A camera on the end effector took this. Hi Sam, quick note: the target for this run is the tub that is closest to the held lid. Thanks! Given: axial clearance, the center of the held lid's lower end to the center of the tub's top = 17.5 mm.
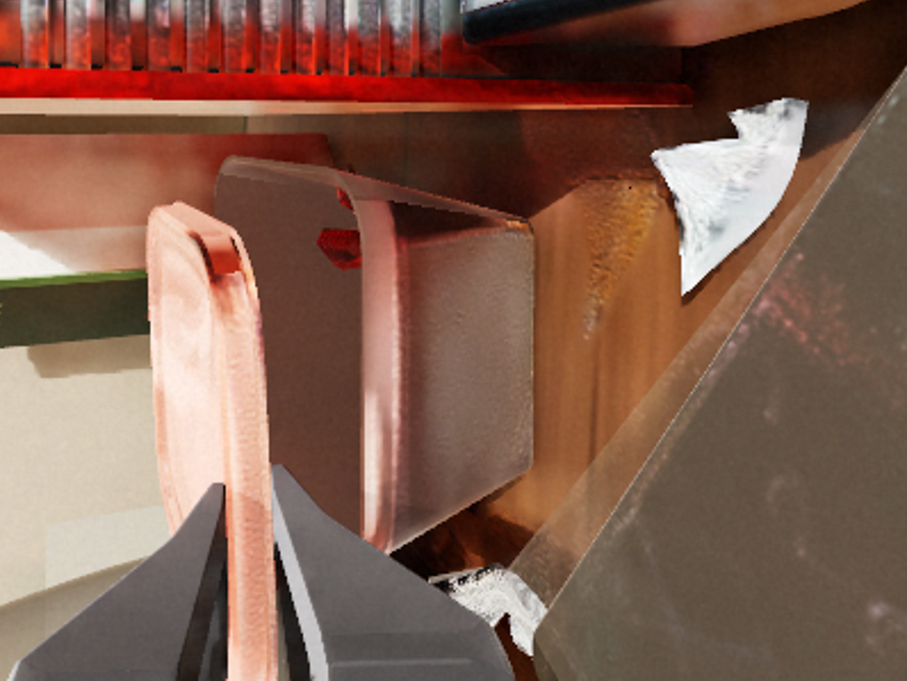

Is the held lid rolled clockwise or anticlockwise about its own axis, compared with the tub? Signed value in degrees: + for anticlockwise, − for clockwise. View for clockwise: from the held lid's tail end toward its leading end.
1
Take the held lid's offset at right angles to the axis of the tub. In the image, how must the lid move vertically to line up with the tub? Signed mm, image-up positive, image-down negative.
+17 mm
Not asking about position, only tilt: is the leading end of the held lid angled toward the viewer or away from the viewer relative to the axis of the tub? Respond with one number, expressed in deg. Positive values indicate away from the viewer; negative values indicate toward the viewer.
-7
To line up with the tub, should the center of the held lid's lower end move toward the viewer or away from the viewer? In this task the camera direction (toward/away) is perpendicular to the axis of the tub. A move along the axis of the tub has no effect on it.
toward
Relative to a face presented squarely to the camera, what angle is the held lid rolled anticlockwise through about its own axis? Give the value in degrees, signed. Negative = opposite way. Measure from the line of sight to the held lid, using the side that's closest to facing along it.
-21
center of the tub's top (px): (271, 333)
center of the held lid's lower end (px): (211, 402)
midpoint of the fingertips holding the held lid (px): (249, 501)
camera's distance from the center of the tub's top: 21.7 cm
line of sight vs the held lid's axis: 79 degrees
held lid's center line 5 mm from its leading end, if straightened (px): (194, 405)
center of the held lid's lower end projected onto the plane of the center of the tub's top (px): (269, 395)
